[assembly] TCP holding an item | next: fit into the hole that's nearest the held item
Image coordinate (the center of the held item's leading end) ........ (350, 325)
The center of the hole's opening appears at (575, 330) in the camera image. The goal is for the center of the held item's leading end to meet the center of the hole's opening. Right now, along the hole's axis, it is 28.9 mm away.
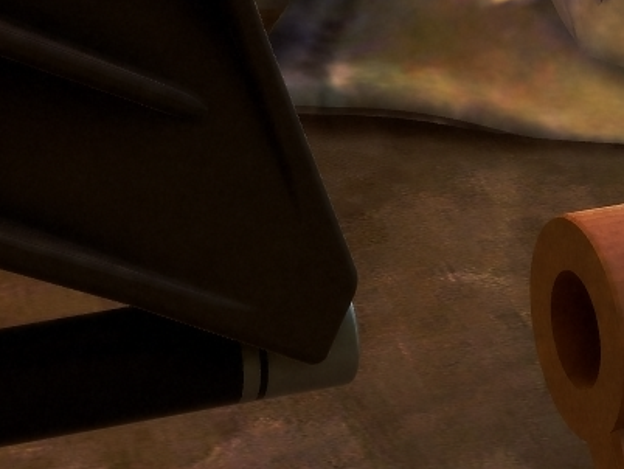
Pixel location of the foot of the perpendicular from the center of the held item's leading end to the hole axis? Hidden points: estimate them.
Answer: (361, 368)
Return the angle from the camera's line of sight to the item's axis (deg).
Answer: 72
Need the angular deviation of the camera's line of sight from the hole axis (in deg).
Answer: 68
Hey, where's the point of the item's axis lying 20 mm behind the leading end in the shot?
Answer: (196, 353)
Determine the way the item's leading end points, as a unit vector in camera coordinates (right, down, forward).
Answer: [0.93, -0.17, 0.31]
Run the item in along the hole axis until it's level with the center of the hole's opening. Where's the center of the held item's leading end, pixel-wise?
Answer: (564, 288)
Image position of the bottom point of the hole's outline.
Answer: (585, 391)
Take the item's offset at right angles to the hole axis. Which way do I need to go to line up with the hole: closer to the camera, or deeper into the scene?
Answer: Closer to the camera.
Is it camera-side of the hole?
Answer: No.
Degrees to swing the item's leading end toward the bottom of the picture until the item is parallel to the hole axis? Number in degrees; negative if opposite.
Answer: 0
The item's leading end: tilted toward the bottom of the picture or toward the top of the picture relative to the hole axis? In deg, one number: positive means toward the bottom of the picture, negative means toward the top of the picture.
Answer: 0
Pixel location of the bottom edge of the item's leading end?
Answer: (360, 381)
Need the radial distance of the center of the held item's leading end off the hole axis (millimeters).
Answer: 5.6
